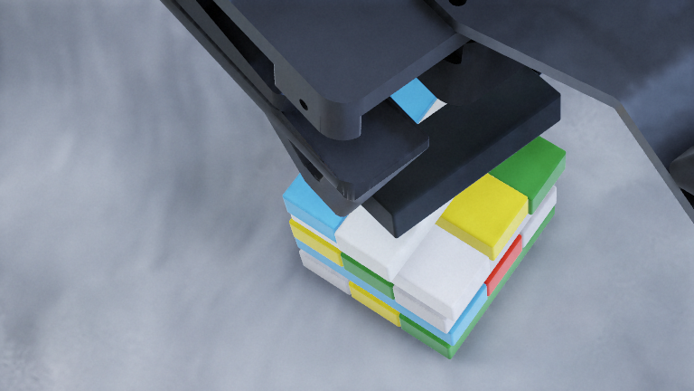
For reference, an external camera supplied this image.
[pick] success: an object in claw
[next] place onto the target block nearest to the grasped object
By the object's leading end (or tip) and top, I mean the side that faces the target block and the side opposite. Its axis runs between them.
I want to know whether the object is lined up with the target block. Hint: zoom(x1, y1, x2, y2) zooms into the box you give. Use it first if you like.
zoom(320, 0, 620, 300)
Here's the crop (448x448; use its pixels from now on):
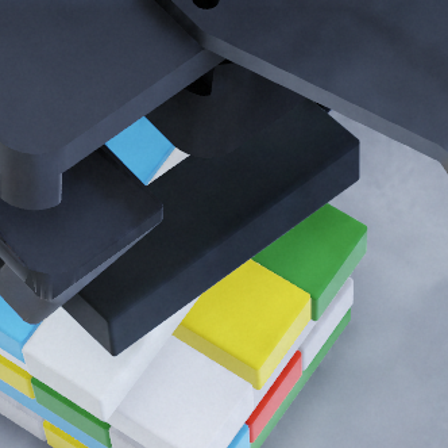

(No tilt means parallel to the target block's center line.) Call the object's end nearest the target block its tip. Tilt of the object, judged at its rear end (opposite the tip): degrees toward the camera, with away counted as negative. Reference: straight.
-12°

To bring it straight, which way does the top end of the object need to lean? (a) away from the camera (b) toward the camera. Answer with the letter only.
b
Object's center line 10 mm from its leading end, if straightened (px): [203, 209]
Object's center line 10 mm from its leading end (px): [203, 198]
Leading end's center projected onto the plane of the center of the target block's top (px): [212, 307]
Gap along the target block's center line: 27.6 mm
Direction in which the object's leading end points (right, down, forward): [0.10, 0.58, 0.81]
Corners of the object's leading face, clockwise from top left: [48, 295], [292, 121], [361, 180], [114, 359]
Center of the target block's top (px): [246, 309]

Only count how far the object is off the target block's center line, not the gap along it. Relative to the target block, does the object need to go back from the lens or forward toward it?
Forward toward the lens, 0.8 mm.

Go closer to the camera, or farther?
Closer.
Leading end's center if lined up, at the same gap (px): [241, 239]
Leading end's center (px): [206, 237]

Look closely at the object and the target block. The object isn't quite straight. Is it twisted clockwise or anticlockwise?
clockwise
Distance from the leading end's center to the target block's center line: 5.6 mm
